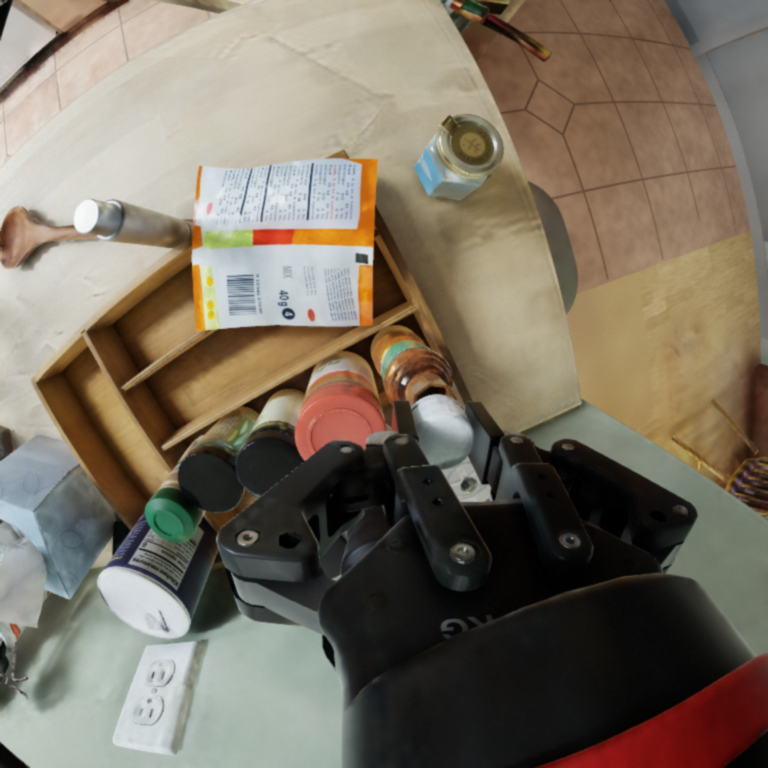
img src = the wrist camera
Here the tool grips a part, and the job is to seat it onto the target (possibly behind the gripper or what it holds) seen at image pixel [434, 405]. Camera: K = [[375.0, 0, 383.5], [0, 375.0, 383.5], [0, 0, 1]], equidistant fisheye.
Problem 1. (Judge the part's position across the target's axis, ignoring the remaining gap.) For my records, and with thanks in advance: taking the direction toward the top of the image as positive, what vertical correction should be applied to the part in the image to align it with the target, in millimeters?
+2.7 mm
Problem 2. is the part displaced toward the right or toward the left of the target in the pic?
toward the left
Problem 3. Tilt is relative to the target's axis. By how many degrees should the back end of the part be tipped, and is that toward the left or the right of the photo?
4°, toward the right.
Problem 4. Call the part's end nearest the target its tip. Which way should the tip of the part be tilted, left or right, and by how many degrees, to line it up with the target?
Left, 4 degrees
